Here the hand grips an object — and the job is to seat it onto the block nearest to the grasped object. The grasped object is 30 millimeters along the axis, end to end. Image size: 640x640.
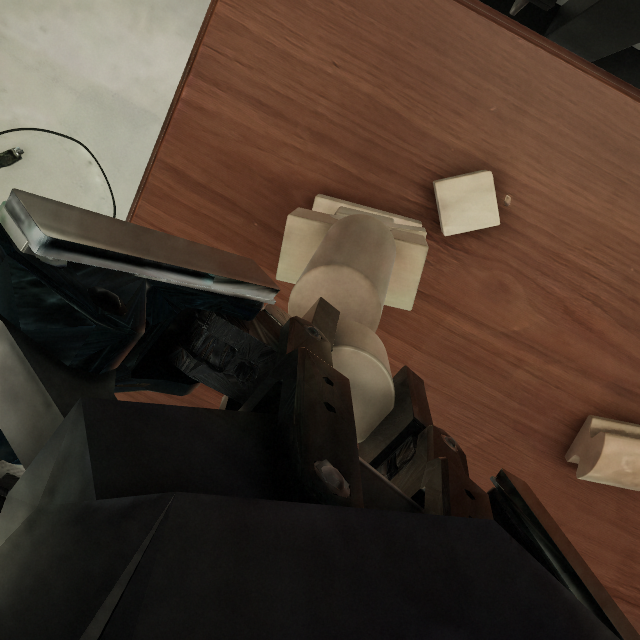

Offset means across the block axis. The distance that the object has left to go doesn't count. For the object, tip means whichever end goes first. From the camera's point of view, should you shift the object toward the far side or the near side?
The near side

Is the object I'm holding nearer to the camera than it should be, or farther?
It's farther than it should be.

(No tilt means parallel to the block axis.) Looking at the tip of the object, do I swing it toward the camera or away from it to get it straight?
Toward

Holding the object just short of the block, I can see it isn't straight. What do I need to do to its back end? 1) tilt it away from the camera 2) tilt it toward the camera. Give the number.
1

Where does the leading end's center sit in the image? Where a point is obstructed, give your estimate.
(342, 362)

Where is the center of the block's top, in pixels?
(334, 310)

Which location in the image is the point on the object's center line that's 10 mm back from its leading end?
(342, 373)

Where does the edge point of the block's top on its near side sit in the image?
(345, 265)

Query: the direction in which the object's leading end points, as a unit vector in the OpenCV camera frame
[0.05, -0.23, 0.97]

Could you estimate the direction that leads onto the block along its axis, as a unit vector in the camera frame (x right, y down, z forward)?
[0.11, -0.29, 0.95]

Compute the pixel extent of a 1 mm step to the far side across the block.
2.9

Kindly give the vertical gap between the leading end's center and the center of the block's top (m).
0.014 m

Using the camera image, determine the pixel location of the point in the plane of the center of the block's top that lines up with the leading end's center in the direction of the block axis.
(345, 348)

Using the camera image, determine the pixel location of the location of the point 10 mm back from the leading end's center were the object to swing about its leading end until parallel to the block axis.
(339, 375)
